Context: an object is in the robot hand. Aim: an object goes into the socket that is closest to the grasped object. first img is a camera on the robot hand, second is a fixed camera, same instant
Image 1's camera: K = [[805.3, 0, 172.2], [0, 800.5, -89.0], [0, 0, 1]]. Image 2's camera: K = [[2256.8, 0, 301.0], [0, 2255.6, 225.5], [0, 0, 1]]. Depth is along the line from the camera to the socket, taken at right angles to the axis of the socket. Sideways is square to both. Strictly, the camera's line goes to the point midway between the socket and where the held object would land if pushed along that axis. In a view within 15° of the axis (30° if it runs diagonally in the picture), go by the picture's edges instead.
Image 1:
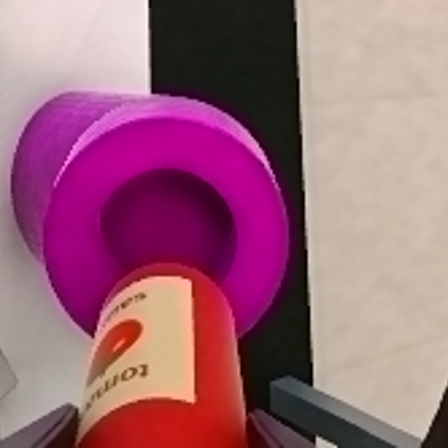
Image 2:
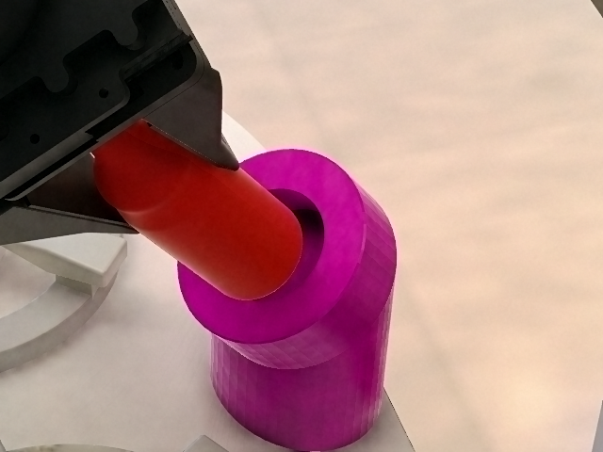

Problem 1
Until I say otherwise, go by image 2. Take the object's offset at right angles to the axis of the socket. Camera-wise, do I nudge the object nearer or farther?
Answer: farther
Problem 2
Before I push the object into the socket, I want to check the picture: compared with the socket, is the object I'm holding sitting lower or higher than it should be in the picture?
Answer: lower
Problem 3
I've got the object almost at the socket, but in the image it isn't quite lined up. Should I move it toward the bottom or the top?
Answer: top
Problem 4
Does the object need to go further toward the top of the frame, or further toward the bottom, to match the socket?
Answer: Further toward the top
